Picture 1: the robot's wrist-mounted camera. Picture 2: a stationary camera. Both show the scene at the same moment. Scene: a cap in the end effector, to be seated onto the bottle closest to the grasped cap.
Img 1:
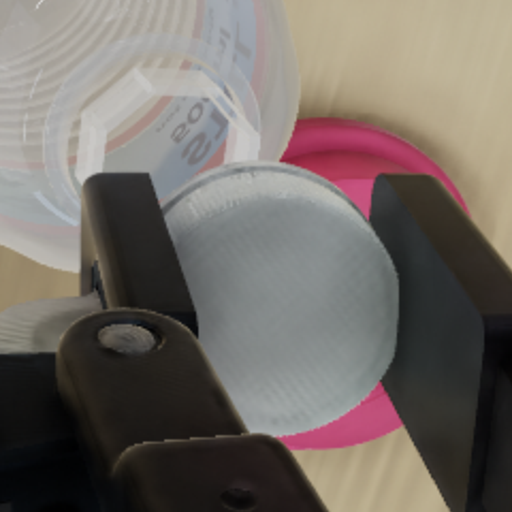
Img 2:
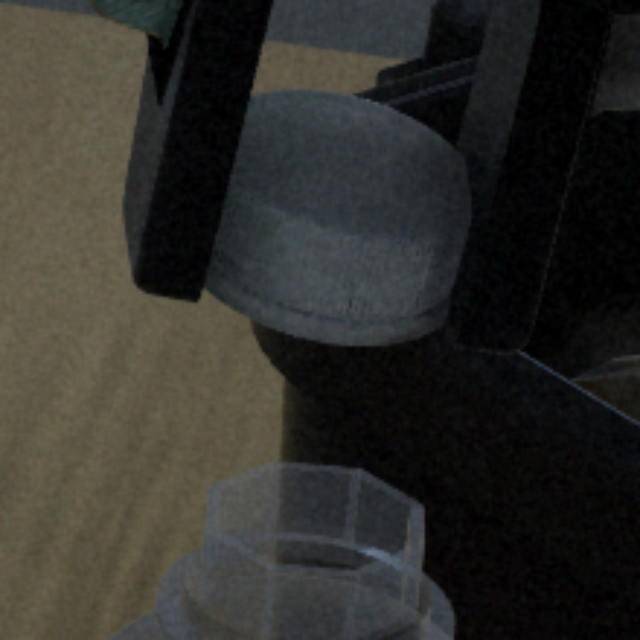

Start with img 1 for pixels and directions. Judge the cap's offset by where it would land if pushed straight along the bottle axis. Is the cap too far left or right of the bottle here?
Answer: right
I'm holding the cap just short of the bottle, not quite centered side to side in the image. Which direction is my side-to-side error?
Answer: Rightward.
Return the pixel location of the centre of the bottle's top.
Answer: [174, 167]
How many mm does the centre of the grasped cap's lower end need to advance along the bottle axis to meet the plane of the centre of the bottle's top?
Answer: 26.2 mm
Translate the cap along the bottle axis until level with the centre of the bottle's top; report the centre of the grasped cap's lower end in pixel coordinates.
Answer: [188, 203]
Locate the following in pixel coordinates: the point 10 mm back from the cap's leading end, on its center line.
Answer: [270, 311]
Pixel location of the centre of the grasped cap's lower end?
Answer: [253, 282]
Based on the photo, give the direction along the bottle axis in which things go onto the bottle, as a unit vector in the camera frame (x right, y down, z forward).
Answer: [-0.11, -0.27, 0.96]
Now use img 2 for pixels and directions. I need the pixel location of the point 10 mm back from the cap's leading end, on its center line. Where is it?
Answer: [339, 180]
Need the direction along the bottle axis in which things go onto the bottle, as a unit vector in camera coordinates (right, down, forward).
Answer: [-0.06, 0.87, 0.50]
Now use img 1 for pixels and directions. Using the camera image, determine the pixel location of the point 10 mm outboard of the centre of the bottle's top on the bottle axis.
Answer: [197, 192]
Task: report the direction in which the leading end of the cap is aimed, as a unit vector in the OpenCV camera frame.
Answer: [0.03, -0.19, 0.98]
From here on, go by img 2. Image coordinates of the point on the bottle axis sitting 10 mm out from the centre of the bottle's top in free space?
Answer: [324, 432]
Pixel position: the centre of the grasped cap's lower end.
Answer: [316, 264]
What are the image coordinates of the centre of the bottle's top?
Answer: [315, 518]
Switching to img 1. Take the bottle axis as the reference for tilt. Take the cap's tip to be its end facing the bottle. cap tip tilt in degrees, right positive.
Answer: 8.0
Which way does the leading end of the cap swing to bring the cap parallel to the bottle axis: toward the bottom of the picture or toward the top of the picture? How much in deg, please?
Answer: up, 4.7°
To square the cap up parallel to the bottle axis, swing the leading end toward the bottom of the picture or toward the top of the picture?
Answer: up
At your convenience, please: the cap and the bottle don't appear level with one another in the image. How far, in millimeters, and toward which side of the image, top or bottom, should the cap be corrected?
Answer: Toward the top, 5.1 mm
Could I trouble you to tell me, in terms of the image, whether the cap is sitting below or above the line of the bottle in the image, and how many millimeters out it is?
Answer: Below, 5.1 mm
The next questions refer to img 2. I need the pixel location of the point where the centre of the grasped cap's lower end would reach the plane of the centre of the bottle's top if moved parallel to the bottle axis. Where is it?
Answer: [291, 491]
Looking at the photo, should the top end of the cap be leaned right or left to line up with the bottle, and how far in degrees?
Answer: Left, 8.5°
